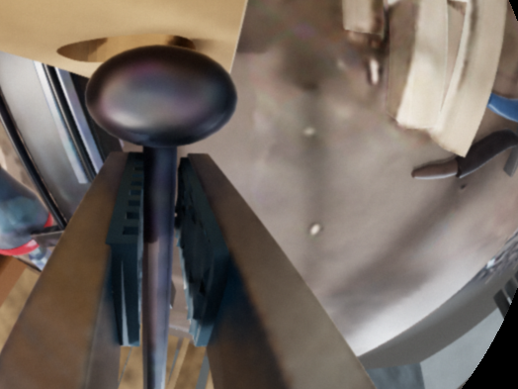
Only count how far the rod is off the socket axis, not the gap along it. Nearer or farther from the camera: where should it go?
farther
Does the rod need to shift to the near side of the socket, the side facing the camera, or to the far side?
far
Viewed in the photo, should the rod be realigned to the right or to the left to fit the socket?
Left
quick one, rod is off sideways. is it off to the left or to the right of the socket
to the right
